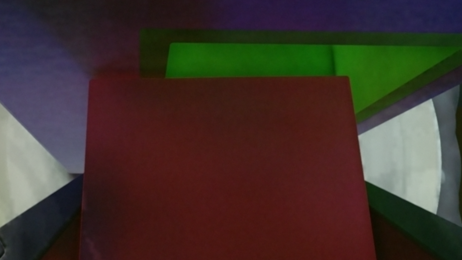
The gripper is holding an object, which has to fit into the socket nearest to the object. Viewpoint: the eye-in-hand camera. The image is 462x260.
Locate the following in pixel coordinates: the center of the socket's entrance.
(277,92)

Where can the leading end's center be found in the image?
(210,115)

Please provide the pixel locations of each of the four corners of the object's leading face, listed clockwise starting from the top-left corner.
(88,77), (350,74), (290,140), (120,142)

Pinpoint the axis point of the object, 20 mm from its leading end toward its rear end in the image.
(213,200)

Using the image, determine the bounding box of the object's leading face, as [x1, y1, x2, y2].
[88, 74, 350, 142]

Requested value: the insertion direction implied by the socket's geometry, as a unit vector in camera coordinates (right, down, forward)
[-0.01, -0.95, 0.30]

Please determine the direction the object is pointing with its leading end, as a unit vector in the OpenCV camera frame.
[0.00, -0.94, 0.33]

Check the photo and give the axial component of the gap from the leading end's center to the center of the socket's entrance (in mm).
2.2

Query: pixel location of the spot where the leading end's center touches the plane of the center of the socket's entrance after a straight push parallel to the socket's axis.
(210,106)

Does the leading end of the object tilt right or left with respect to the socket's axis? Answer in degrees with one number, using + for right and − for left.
0

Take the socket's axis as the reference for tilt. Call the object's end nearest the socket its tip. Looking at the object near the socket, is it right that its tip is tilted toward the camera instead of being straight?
No

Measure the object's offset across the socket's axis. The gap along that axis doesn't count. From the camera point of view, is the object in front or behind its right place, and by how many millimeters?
Behind, 8.0 mm

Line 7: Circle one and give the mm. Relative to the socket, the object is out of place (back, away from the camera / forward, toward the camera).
Back, away from the camera, 8.0 mm

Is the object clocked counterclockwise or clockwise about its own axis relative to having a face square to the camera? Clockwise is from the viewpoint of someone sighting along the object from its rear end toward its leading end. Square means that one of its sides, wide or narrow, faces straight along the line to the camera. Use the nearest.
Clockwise

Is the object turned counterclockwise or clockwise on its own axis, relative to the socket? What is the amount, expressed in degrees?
5 deg counterclockwise

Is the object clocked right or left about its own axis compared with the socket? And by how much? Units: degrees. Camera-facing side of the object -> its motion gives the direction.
5 deg left
